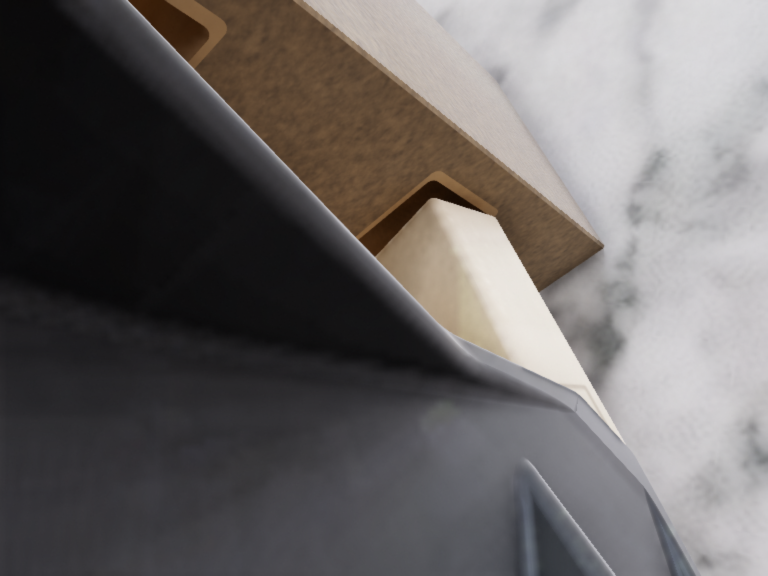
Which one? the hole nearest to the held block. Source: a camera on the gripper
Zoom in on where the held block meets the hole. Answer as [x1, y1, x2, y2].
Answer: [260, 50, 660, 450]
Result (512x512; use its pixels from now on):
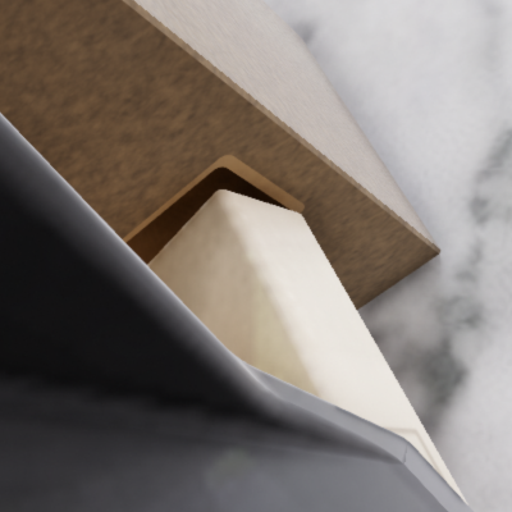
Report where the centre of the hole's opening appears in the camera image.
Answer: x=173, y=258
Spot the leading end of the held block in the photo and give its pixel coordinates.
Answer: x=192, y=268
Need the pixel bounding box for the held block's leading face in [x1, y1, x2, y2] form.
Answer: [86, 183, 302, 337]
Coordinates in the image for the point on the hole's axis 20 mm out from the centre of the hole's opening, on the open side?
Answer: x=237, y=402
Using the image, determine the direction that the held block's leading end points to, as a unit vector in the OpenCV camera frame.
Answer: [-0.34, -0.79, 0.52]
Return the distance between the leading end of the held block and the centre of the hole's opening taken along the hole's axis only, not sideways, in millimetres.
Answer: 2.3
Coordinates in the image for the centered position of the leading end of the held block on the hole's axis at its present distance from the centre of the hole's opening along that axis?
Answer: x=179, y=273
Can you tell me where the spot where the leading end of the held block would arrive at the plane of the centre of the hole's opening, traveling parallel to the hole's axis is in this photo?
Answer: x=186, y=253
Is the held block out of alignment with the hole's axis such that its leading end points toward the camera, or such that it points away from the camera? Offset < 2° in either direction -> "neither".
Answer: neither
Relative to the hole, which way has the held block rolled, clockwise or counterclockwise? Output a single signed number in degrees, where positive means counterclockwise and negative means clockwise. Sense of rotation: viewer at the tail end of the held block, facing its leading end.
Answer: 11
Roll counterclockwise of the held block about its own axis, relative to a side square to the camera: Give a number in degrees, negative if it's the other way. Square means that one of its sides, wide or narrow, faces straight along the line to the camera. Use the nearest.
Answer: 35
